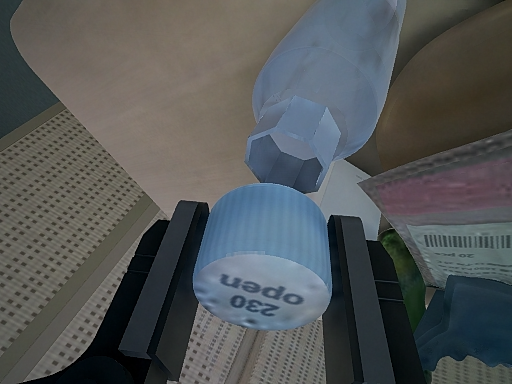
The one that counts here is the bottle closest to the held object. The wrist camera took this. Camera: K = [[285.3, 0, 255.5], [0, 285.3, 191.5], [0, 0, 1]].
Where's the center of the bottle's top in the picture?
[283, 165]
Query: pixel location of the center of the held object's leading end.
[266, 228]
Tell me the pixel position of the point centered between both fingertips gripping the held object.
[264, 246]
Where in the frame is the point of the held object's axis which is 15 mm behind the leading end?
[262, 271]
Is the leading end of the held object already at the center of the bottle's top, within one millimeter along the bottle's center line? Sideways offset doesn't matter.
no
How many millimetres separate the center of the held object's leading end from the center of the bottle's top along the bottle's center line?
20.6 mm
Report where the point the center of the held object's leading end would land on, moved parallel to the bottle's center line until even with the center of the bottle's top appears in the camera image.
[289, 180]
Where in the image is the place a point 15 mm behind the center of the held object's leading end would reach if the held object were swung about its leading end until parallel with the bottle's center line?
[245, 272]
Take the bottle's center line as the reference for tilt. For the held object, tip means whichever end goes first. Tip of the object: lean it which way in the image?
Right
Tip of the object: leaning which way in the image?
Left
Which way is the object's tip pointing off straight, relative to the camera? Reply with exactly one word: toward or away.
away
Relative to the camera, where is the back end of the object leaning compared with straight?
Toward the camera
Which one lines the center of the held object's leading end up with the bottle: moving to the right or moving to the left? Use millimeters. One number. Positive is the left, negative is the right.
3.8
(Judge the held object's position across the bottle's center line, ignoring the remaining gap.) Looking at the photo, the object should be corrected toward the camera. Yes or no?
Yes
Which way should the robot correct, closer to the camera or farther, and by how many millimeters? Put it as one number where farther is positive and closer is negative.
-5.3 mm
